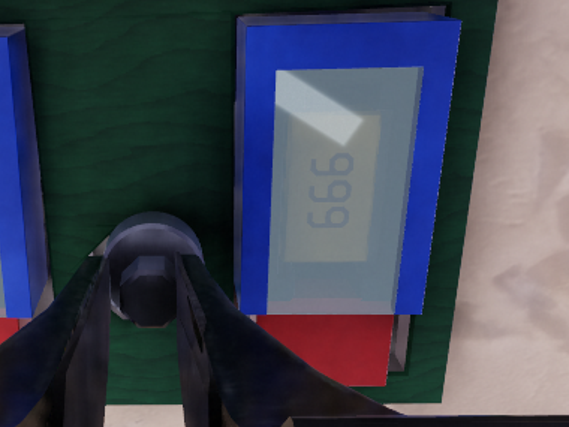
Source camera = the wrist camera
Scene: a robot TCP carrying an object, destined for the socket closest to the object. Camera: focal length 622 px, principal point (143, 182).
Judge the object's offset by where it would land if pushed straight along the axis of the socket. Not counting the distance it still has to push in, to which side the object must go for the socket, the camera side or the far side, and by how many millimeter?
To the far side, 8.4 mm.

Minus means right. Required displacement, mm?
2.7 mm

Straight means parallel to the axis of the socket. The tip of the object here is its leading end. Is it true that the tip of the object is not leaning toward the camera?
Yes

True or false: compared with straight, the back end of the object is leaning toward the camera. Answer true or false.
true

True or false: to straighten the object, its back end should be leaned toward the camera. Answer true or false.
false
